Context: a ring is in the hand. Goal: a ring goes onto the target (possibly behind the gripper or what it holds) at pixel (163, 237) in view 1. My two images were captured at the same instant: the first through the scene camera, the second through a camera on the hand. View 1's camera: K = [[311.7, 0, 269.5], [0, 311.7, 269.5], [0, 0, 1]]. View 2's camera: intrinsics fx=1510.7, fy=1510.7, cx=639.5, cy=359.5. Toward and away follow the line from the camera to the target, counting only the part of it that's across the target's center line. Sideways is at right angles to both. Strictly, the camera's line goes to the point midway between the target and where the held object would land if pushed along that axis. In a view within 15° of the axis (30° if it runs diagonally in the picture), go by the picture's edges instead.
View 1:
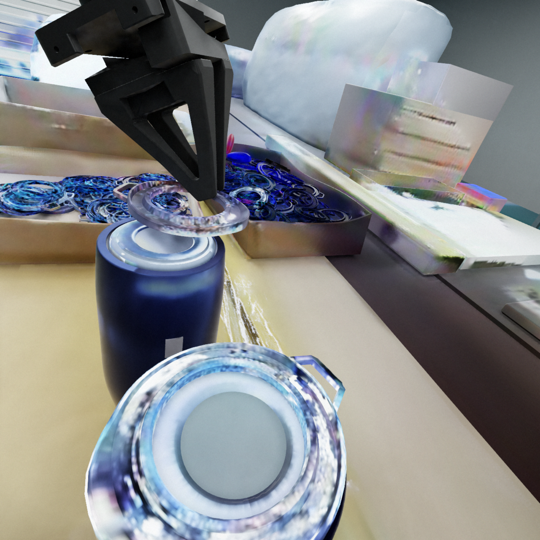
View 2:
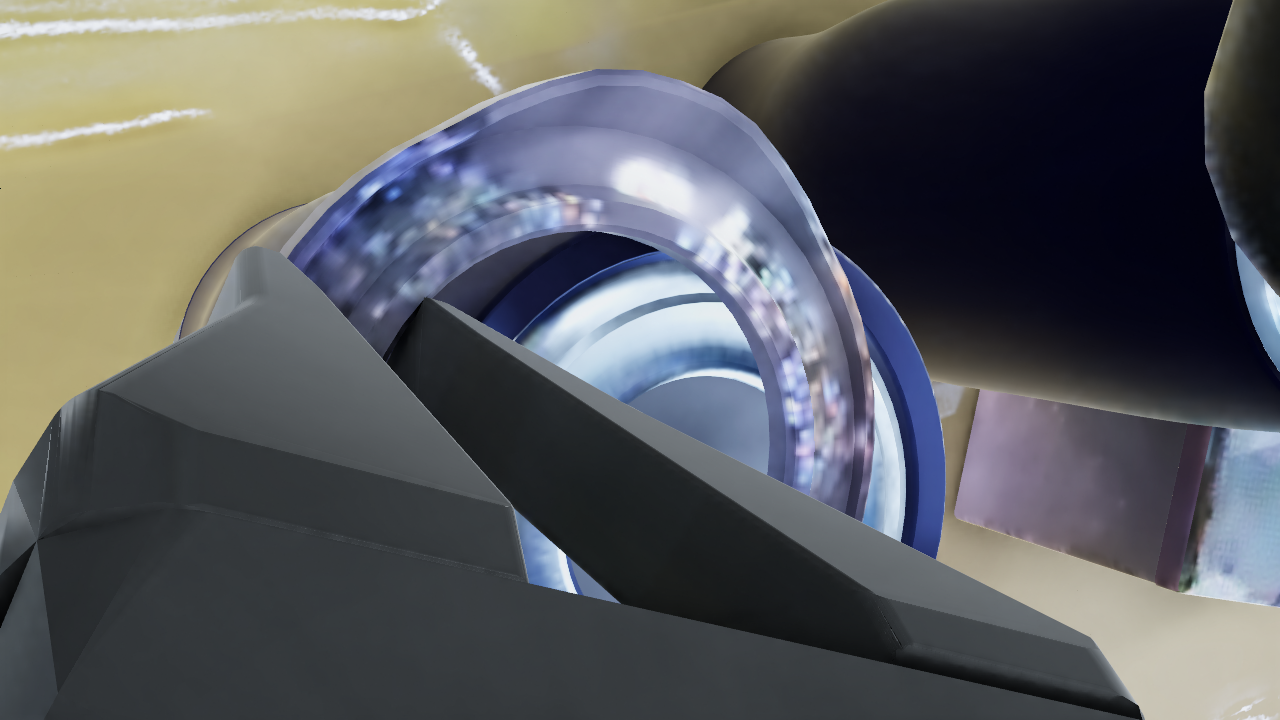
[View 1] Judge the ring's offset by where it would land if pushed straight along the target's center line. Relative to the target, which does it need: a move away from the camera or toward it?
toward
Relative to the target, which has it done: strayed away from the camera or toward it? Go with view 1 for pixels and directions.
away
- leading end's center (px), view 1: (185, 209)
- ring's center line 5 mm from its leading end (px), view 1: (185, 202)
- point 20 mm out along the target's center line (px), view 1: (163, 205)
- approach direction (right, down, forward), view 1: [-0.21, 0.82, 0.53]
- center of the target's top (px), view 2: (708, 527)
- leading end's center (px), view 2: (563, 474)
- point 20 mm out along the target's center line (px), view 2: (798, 567)
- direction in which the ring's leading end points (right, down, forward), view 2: [-0.43, -0.10, 0.90]
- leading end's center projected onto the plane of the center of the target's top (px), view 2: (529, 458)
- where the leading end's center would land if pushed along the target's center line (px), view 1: (184, 223)
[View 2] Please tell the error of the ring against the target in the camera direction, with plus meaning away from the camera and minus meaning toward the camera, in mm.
-24 mm
